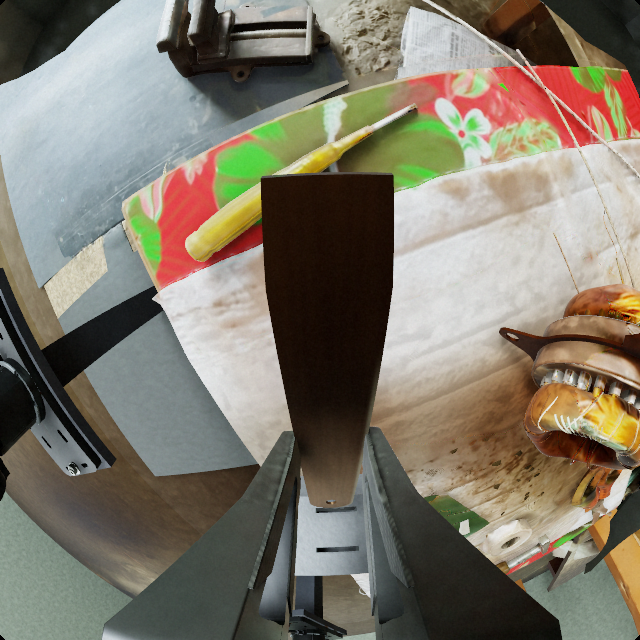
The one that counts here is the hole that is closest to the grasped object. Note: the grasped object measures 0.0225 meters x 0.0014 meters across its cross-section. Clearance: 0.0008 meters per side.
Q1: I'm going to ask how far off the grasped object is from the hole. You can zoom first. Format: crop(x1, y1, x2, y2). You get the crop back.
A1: crop(260, 440, 360, 540)
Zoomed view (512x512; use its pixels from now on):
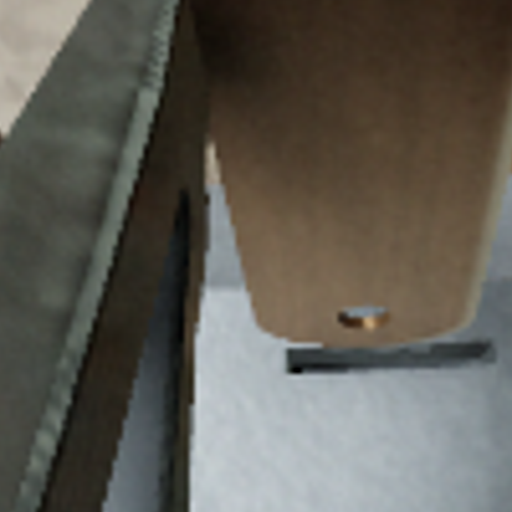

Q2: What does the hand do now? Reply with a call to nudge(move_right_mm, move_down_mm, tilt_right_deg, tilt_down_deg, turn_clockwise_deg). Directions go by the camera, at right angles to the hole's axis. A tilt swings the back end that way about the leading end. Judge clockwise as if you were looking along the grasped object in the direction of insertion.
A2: nudge(2.9, 0.7, 1, 7, -1)

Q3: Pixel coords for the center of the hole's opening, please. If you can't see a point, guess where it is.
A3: (389, 357)

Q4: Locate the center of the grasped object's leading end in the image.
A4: (365, 341)

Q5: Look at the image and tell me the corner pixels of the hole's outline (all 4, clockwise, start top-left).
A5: (284, 348), (494, 339), (495, 364), (284, 373)

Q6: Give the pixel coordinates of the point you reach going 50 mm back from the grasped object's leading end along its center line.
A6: (365, 197)

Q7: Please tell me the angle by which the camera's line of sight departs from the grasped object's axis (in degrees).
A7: 14°

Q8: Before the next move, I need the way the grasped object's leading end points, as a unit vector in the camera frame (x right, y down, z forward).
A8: [0.03, 0.75, 0.66]

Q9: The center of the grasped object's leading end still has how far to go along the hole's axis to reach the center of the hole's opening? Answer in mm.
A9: Unclear when looking along the axis: roughly 0 to 19 mm. A side view would help.

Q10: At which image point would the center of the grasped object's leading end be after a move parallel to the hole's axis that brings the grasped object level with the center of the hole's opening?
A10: (364, 353)

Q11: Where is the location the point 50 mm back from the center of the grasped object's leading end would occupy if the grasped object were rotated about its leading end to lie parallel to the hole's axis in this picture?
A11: (372, 262)
